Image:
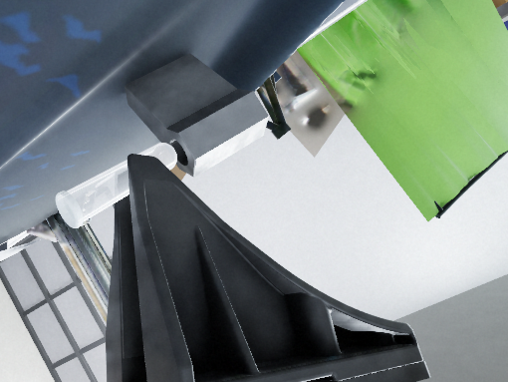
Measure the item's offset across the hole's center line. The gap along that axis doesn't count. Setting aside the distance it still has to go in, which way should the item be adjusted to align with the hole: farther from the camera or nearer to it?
Nearer
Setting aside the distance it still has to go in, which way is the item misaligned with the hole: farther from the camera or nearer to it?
Farther
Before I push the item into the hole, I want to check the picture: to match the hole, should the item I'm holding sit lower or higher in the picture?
lower
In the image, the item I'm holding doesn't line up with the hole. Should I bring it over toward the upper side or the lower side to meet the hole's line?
lower
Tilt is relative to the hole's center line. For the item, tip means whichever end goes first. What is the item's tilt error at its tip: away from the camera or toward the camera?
The tip is off by 19° away from the camera.
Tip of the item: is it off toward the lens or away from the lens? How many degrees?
Away from the lens, 19°
